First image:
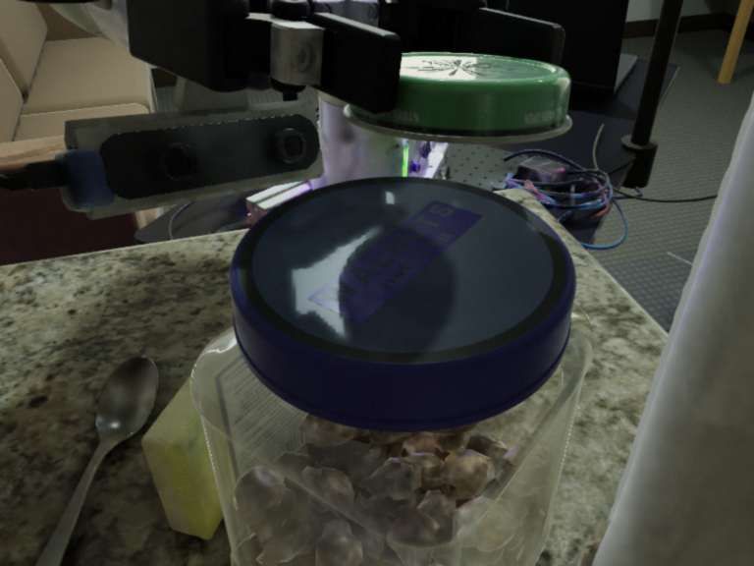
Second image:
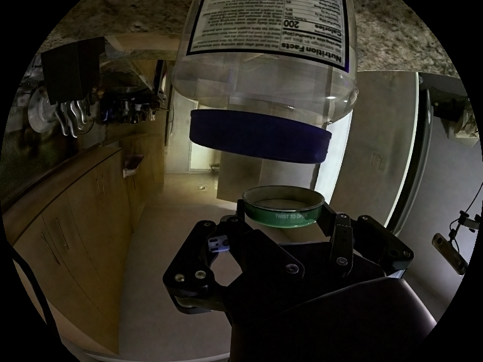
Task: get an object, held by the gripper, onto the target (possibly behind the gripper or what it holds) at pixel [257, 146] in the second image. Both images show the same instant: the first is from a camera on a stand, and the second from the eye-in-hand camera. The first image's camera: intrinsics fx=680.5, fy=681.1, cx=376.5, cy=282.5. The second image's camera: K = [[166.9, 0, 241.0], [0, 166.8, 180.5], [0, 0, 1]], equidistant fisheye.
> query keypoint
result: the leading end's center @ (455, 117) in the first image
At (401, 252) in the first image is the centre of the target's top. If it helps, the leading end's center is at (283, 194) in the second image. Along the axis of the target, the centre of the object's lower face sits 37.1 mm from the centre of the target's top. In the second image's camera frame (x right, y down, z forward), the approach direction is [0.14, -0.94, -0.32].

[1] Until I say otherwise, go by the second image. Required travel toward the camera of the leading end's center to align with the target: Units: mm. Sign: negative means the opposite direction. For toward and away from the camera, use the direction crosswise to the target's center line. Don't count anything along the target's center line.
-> -2
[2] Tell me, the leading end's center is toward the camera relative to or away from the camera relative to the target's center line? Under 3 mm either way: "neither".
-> neither
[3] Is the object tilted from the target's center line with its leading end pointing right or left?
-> Left
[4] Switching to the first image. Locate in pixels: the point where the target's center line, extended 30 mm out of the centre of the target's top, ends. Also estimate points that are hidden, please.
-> (403, 171)
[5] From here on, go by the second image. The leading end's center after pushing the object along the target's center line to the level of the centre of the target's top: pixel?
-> (292, 153)
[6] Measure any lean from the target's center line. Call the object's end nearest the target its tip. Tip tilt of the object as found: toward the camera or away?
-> As found, the tip is tilted 6° away from the camera.
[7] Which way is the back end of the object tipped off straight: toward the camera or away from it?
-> The back end is tipped toward the camera.
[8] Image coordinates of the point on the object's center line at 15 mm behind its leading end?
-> (282, 209)
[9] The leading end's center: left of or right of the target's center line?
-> Right
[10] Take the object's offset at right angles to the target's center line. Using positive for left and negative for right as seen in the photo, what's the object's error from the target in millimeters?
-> -30 mm
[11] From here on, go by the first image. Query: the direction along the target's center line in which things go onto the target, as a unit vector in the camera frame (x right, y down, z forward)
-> [0.01, 0.81, 0.59]
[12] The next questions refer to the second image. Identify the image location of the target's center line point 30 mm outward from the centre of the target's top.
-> (252, 179)
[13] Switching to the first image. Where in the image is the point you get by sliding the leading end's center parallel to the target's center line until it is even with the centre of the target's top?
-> (449, 214)
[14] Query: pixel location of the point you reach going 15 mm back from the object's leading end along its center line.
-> (459, 70)
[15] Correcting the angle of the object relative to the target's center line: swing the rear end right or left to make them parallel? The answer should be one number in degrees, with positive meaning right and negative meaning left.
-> -1
